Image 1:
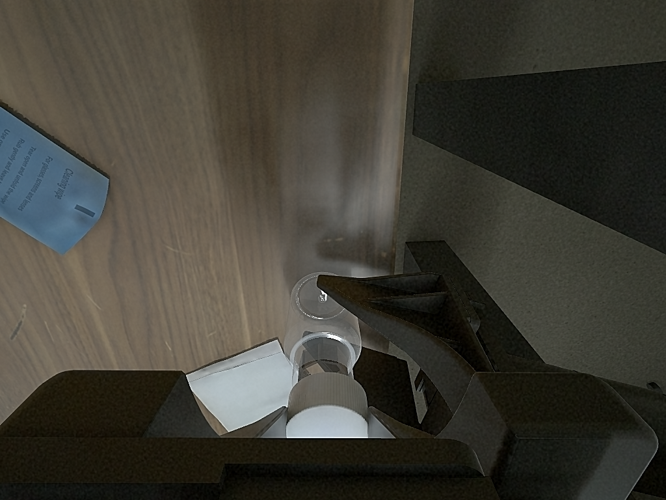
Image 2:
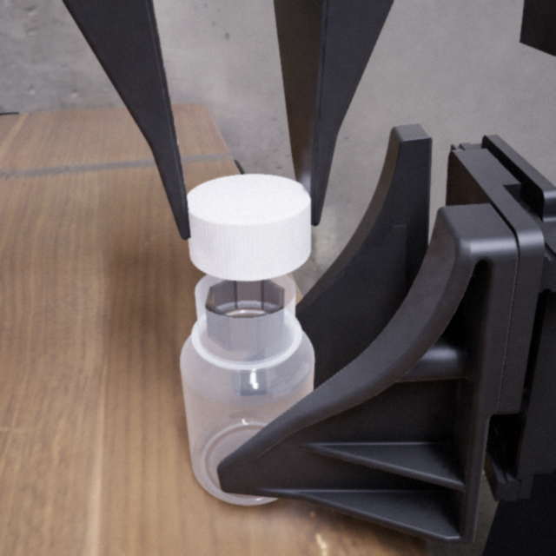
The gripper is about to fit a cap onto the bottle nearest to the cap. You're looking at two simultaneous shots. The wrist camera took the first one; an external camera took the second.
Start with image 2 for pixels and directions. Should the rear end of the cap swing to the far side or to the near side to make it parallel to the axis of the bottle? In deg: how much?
0°

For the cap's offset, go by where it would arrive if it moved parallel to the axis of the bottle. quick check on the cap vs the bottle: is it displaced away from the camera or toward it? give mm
away from the camera, 2.2 mm

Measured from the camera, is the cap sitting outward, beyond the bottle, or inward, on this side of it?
Outward

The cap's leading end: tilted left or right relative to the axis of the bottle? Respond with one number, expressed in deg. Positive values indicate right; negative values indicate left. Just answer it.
1
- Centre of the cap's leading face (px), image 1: (327, 401)
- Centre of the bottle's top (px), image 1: (322, 379)
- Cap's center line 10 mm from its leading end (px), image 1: (327, 419)
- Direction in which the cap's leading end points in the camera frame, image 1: [-0.01, -0.43, 0.90]
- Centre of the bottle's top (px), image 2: (245, 295)
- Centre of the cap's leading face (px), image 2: (250, 250)
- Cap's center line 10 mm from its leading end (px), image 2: (249, 220)
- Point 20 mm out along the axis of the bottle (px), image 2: (243, 239)
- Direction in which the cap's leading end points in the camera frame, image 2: [0.02, 0.86, 0.52]
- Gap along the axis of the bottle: 15.2 mm
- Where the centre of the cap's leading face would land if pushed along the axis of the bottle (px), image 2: (251, 291)
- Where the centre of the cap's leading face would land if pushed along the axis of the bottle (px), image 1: (327, 376)
